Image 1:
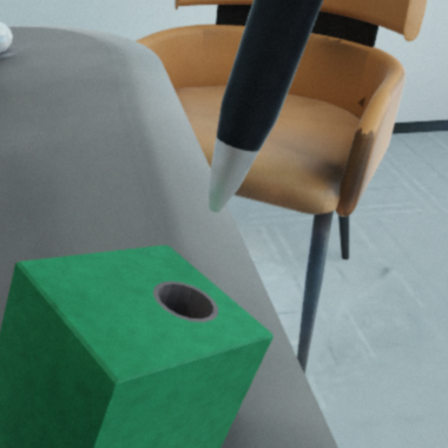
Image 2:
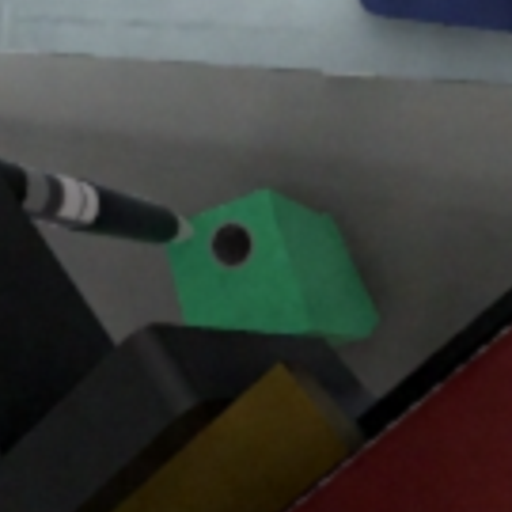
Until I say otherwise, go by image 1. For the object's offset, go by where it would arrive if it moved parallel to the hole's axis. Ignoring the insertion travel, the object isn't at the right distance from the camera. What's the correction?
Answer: Bring it closer to the camera.
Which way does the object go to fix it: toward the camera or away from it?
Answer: Toward the camera, 3.1 mm.
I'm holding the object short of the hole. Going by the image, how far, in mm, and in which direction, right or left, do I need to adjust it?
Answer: 1.1 mm, right
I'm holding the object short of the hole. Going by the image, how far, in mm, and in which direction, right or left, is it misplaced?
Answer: 1.1 mm, left
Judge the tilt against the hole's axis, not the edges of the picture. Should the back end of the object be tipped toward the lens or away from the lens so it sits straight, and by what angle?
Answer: Away from the lens, 2°
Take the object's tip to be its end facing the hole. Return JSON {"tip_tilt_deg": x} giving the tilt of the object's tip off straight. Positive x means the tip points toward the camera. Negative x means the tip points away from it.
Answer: {"tip_tilt_deg": -2}
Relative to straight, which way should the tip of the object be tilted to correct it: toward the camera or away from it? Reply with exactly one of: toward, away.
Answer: toward
